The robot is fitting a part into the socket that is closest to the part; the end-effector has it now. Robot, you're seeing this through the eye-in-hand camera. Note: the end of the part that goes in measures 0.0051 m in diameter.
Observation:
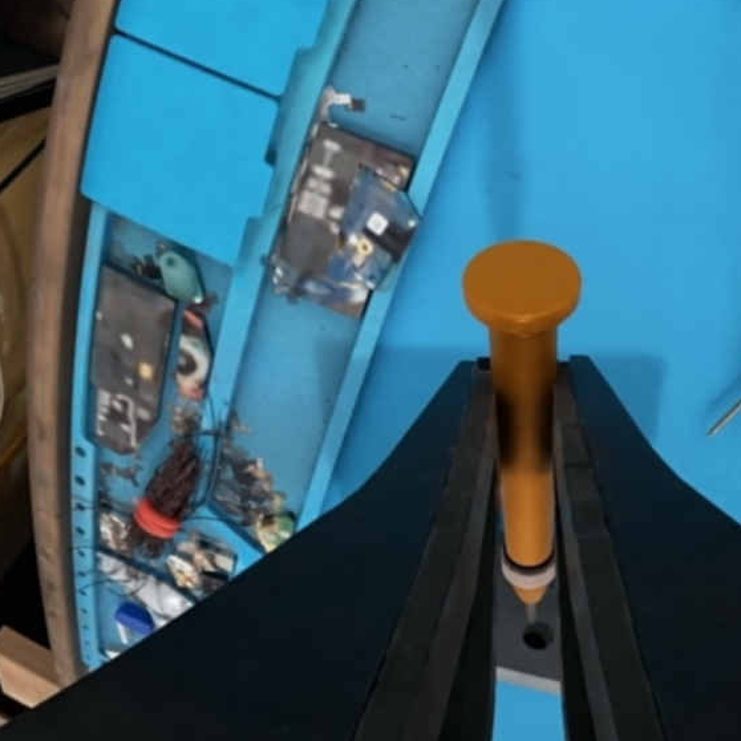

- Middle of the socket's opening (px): (538, 635)
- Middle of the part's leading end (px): (531, 621)
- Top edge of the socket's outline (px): (538, 621)
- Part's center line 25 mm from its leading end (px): (530, 583)
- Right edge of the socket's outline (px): (554, 635)
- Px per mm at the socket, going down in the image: 3.9
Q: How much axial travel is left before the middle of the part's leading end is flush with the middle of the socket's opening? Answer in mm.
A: Can't tell exactly from nearly end-on: probably 0 to 9 mm. A side view would settle it.
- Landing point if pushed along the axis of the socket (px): (530, 624)
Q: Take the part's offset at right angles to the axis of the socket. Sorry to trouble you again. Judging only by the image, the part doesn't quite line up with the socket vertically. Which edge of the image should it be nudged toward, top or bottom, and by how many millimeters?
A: Bottom, 2.8 mm
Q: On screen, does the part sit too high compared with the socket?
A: Yes
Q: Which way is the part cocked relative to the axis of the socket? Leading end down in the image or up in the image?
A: Down
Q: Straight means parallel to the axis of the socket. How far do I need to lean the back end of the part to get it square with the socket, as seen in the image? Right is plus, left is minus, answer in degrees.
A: 5°
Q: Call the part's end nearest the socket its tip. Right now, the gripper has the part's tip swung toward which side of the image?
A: Right
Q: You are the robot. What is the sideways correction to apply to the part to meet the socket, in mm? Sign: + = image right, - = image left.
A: +1.9 mm
